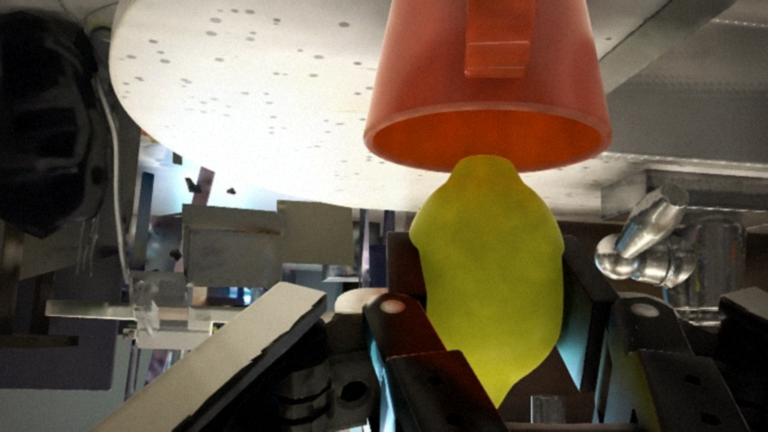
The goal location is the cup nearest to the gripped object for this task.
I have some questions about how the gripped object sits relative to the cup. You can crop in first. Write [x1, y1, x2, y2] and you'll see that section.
[320, 52, 700, 432]
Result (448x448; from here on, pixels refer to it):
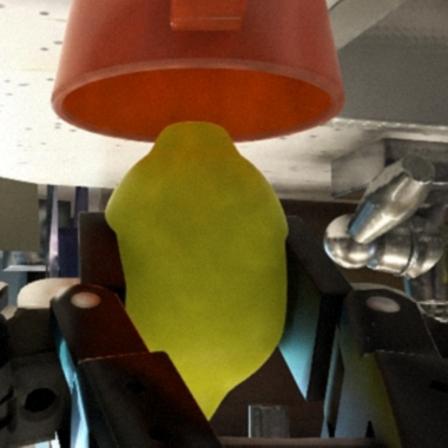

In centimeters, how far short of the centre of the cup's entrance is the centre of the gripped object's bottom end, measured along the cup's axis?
0.04 cm

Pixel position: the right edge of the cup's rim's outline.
(331, 111)

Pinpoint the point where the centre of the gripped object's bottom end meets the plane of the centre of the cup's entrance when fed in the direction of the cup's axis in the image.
(194, 121)

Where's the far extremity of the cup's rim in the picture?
(193, 143)

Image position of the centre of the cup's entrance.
(193, 112)

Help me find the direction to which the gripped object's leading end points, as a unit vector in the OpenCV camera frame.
[0.03, -0.98, 0.17]

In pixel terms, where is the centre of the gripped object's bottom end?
(194, 123)

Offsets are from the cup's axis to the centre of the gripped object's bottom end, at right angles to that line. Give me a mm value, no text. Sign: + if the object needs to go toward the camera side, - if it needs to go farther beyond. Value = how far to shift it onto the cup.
7.6

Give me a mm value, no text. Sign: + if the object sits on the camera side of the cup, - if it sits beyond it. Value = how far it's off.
-7.6

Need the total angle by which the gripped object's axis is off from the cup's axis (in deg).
1°
